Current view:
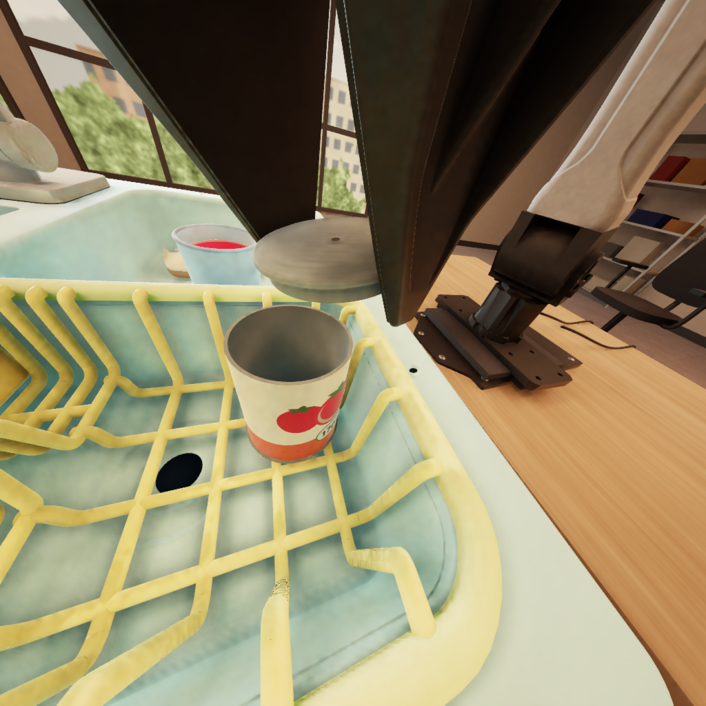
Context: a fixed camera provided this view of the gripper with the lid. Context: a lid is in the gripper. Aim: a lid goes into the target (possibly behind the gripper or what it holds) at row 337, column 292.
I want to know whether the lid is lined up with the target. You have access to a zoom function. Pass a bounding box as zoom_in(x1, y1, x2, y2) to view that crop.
zoom_in(100, 150, 410, 460)
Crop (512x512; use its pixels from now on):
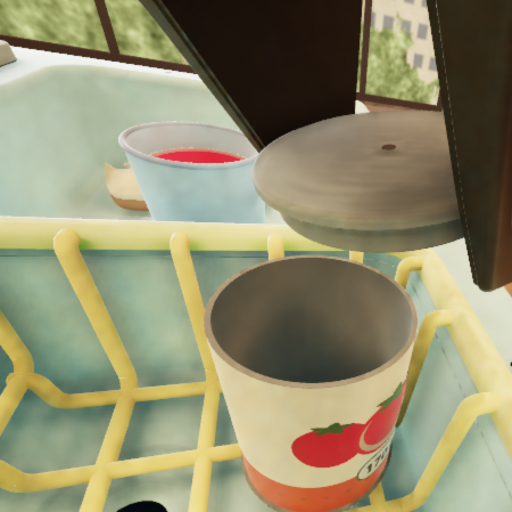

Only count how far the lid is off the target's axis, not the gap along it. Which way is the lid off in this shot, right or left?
It's off to the right.

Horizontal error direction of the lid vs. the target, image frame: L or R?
R

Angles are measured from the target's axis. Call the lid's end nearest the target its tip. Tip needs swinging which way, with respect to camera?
Toward the camera.

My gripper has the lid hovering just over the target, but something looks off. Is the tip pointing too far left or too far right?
Too far right.

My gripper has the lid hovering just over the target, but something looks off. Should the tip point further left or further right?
Further left.

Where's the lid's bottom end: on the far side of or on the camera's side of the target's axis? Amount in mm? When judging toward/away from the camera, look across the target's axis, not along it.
4 mm to the far side

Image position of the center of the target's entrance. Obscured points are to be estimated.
(318, 309)

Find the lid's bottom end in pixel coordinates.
(393, 190)

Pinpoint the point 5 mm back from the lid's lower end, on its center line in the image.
(391, 162)

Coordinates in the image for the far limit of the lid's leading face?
(388, 149)

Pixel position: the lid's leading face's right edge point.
(503, 183)

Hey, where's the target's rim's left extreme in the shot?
(214, 300)

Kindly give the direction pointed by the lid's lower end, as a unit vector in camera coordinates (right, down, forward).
[0.03, 0.69, 0.73]

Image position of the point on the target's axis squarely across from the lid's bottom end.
(318, 187)

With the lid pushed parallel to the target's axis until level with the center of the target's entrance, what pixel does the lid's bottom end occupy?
(377, 304)
